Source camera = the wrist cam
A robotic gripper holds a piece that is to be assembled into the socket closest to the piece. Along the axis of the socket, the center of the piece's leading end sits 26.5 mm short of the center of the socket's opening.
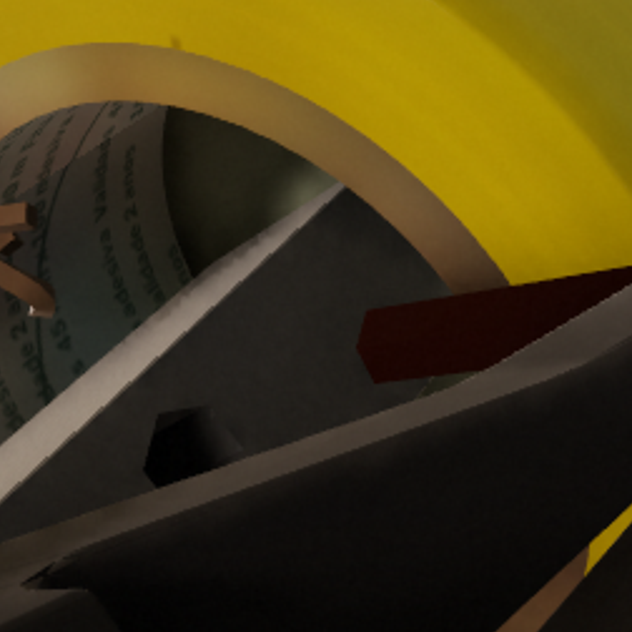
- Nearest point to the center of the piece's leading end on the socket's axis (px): (370, 372)
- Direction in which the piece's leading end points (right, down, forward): [-0.80, 0.18, 0.57]
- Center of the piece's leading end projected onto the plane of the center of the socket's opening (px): (210, 434)
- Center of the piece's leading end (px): (383, 345)
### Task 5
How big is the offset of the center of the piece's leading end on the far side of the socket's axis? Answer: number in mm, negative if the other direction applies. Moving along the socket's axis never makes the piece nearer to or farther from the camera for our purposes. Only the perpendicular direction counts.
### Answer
3.1
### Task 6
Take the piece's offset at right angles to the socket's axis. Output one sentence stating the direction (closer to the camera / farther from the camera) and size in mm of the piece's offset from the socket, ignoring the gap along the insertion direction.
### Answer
The piece is 3.1 mm farther from the camera.
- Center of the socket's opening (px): (195, 459)
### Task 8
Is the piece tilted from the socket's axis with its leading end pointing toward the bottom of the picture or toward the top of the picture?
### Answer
Up
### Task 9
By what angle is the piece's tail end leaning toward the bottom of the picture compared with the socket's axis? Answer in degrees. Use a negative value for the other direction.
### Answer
14
